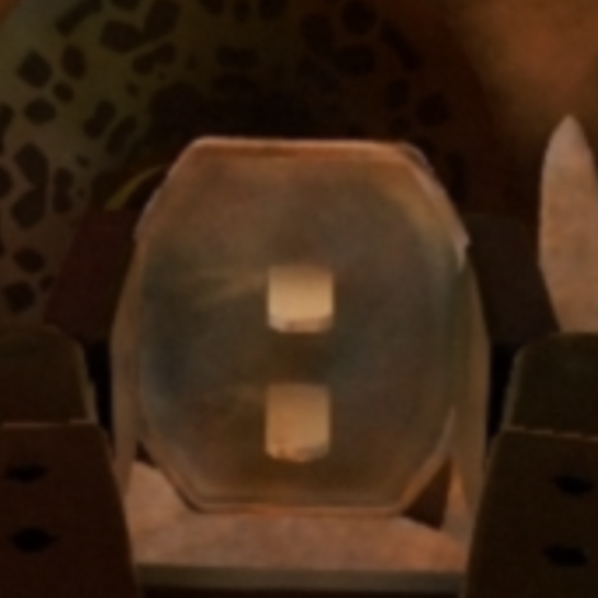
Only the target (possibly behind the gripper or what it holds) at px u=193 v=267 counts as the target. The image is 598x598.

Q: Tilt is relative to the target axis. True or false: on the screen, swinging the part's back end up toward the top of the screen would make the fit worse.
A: False
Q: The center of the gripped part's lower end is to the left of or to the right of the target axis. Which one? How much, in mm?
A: 13 mm right
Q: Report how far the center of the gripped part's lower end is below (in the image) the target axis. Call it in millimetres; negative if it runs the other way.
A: 2
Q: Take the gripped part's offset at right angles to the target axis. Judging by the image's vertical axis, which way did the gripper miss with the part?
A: Down
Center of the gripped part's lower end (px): (299, 328)
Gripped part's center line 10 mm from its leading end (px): (299, 359)
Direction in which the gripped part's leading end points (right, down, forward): [0.00, -0.33, 0.95]
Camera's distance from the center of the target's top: 20.6 cm
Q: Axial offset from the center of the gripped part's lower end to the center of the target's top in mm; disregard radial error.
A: Unclear when looking along the axis: probably 25 to 46 mm. A side view would settle it.
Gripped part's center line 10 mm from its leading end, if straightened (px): (299, 345)
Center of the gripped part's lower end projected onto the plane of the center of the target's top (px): (300, 286)
